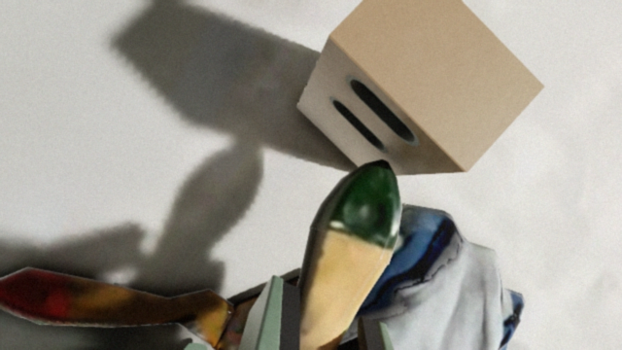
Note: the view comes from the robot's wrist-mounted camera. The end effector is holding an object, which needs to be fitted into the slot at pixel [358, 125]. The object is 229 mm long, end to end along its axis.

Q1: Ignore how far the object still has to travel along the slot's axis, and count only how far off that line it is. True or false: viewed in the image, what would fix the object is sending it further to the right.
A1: False
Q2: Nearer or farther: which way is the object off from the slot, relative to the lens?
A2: Farther
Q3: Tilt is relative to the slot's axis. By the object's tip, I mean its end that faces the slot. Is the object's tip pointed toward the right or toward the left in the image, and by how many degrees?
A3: Toward the left, 19°
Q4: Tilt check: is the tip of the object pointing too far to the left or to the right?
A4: left
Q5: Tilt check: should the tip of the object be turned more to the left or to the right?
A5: right
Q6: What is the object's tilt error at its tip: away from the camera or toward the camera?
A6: The tip is off by 7° away from the camera.
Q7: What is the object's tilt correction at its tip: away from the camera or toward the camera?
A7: The tip needs 7° toward the camera.
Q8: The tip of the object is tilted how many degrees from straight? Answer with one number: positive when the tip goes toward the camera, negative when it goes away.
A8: -7°
